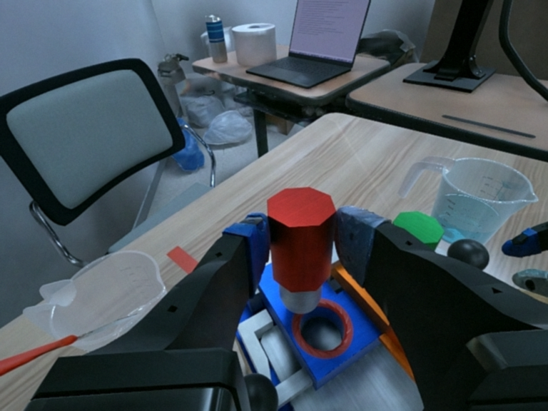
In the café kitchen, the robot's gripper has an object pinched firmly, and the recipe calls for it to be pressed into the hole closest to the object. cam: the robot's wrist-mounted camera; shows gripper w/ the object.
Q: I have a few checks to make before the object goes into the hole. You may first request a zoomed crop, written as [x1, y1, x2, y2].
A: [210, 190, 430, 410]
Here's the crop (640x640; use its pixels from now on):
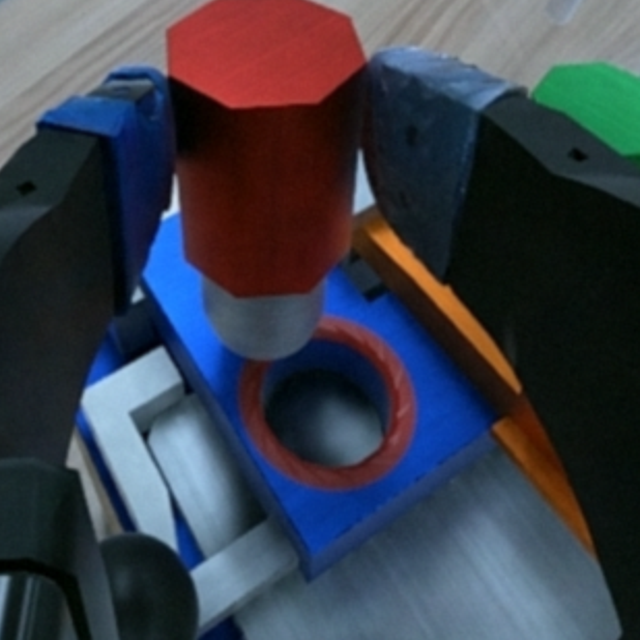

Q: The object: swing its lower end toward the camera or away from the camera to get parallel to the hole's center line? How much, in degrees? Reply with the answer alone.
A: away, 6 degrees

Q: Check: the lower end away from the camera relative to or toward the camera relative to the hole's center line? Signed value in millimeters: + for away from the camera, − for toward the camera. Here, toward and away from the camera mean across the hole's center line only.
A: 10

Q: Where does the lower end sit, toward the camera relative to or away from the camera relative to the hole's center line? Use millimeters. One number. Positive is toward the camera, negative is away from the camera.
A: -10
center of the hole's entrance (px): [325, 395]
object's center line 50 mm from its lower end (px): [262, 114]
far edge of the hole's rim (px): [327, 331]
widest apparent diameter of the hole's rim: 145 px
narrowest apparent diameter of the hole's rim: 130 px
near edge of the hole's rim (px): [324, 468]
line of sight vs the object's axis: 36 degrees
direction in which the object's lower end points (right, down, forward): [0.06, 0.81, 0.58]
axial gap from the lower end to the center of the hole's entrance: 10 mm
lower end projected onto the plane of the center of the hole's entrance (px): [262, 338]
